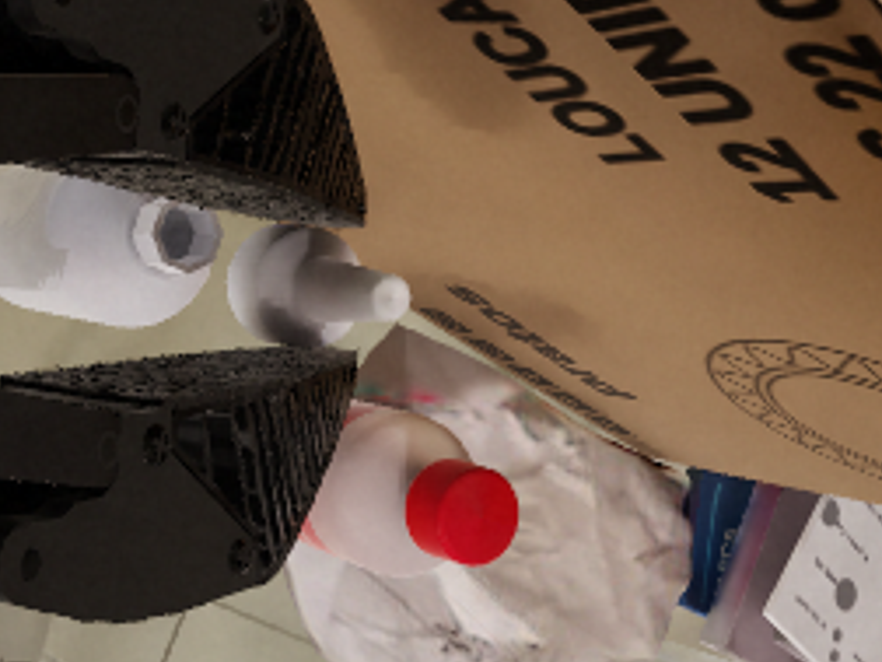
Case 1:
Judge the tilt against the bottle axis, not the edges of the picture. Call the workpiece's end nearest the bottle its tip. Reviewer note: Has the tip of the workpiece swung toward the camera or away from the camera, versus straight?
The tip has swung 5° away from the camera.
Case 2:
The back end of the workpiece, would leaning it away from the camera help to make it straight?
Yes
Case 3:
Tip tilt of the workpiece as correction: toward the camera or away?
As correction, the tip should be tilted 5° toward the camera.
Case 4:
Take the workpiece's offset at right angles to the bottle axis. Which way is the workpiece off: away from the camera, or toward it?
away
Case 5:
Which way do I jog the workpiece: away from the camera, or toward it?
toward
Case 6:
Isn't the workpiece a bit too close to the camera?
No
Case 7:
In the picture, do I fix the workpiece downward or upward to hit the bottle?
Fix it upward in the picture.
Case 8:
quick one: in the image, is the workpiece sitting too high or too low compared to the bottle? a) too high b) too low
b
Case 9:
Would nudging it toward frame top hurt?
No
